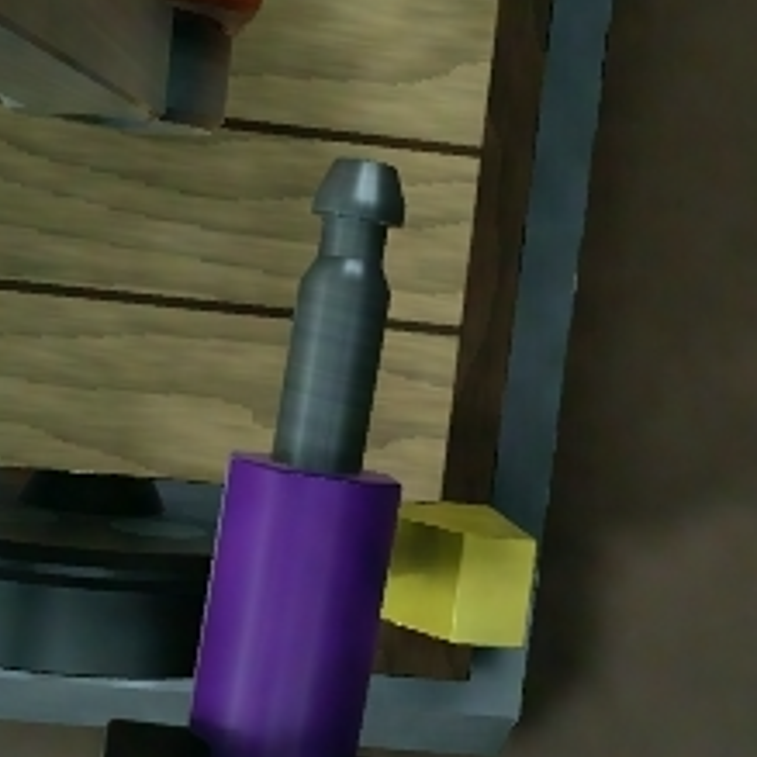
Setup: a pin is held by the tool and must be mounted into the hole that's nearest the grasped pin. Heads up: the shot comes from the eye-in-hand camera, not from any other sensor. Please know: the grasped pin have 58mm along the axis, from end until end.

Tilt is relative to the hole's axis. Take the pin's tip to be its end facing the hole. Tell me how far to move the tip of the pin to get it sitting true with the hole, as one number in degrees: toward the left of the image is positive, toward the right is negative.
3°
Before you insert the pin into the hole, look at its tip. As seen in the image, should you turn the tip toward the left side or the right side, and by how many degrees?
The left side, 3 degrees
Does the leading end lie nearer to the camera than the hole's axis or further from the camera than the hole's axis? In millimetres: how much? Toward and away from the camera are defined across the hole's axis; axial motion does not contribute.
Unclear from this view: probably between 8.0 mm nearer and 2.0 mm further. A closer look or another angle would help.
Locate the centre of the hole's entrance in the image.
(110, 120)
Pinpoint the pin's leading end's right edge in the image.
(406, 169)
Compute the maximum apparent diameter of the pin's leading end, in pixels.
82 px
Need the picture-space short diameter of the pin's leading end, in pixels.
8 px
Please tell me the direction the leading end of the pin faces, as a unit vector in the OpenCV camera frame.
[0.16, -0.98, -0.11]
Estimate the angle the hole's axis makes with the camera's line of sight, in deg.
87°
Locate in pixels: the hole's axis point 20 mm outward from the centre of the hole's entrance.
(85, 420)
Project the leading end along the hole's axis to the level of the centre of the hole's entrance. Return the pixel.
(368, 144)
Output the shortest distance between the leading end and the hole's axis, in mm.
17.6 mm
